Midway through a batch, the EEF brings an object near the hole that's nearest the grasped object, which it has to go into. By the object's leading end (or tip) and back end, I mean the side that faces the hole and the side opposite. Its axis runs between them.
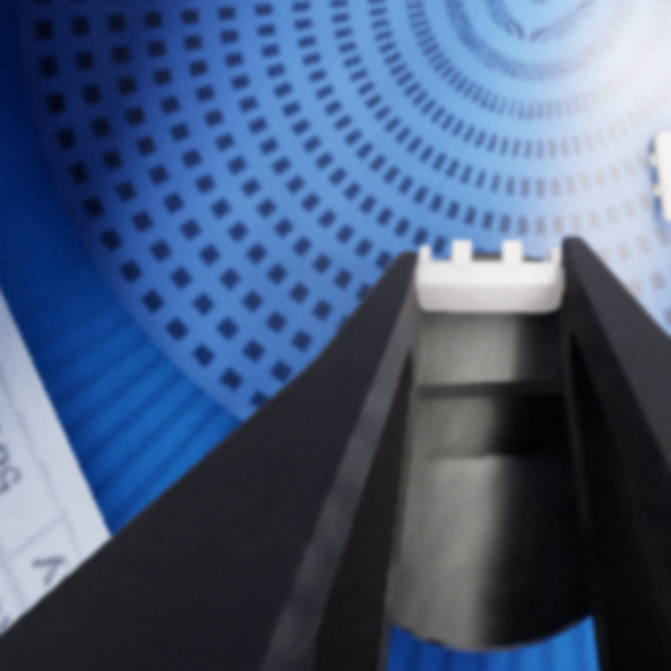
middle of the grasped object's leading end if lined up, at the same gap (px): (490, 416)

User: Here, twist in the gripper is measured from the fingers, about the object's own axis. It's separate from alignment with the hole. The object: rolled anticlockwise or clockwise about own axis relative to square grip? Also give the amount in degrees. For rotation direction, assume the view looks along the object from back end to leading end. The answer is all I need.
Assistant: 1° clockwise
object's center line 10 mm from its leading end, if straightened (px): (490, 272)
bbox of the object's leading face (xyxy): [426, 277, 551, 314]
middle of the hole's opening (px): (490, 418)

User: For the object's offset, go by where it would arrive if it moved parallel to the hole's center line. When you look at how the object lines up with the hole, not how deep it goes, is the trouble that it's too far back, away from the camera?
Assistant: Yes

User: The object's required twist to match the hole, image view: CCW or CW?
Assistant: CCW

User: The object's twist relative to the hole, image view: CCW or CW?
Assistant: CW

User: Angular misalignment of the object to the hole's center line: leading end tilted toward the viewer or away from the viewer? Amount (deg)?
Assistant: 1° away
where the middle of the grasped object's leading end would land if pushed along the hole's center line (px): (489, 297)

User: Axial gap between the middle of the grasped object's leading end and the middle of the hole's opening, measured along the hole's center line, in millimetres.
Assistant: Can't tell exactly when looking along the axis: probably 0 to 10 mm. A look from the side would help.
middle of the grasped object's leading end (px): (489, 295)
